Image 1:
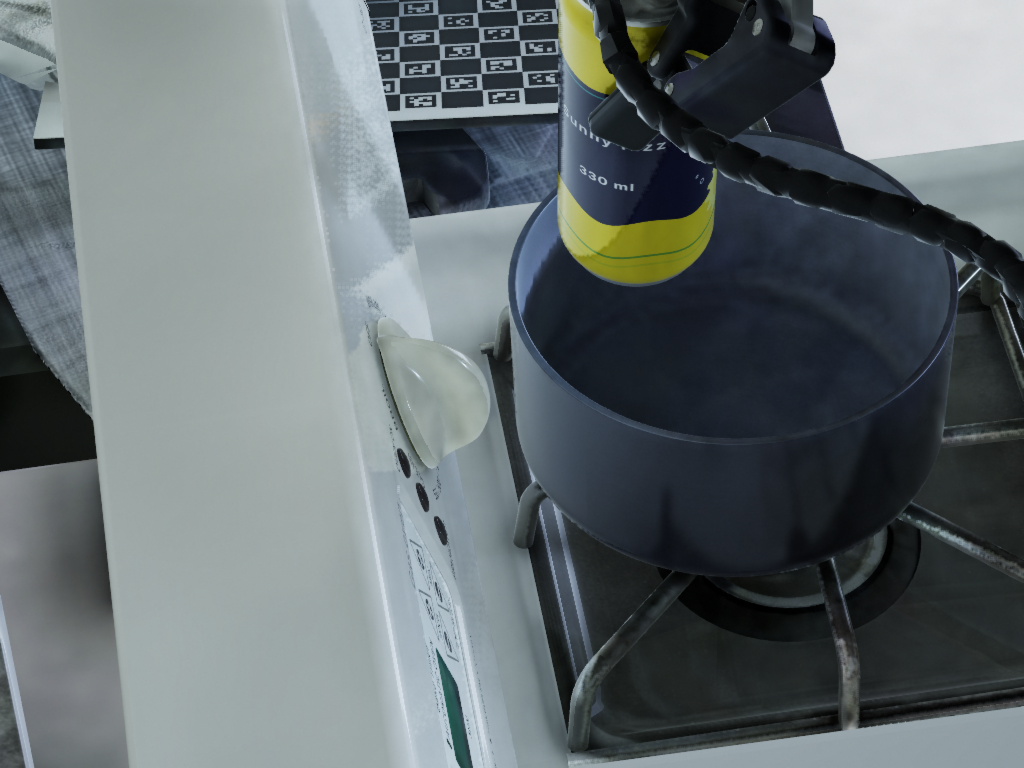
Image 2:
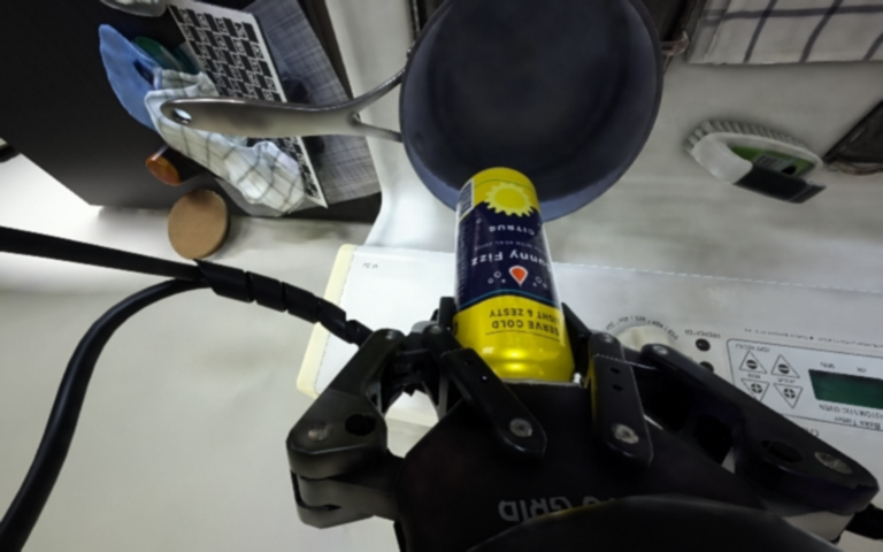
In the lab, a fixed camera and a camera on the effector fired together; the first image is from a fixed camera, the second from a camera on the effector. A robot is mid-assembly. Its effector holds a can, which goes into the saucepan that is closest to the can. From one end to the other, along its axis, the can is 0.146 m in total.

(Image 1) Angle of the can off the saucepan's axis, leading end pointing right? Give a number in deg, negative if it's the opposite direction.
-1

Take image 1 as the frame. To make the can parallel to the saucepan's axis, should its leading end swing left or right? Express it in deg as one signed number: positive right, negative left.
+1

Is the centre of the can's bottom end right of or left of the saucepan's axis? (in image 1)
Left

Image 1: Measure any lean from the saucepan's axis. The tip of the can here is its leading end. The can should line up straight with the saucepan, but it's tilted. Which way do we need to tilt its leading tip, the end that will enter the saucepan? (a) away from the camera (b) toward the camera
b

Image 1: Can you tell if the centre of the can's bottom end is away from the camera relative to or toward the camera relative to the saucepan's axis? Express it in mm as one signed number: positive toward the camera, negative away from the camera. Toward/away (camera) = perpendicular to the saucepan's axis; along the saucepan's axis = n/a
-2

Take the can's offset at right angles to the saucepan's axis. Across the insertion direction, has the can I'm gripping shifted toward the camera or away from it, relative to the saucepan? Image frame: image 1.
It has shifted away from the camera.
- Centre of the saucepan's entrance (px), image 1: (732, 279)
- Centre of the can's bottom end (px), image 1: (635, 234)
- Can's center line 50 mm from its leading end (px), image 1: (637, 147)
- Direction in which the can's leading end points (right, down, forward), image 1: [0.01, 0.58, 0.81]
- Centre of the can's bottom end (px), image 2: (495, 196)
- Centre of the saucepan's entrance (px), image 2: (514, 136)
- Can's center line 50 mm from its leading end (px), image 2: (499, 244)
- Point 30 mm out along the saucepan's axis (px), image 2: (512, 160)
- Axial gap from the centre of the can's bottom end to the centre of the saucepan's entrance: 21 mm
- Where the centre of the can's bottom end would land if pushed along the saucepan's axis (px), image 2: (497, 180)
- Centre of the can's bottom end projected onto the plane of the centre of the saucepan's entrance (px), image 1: (635, 274)

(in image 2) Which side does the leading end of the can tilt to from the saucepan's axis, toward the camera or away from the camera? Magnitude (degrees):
0°
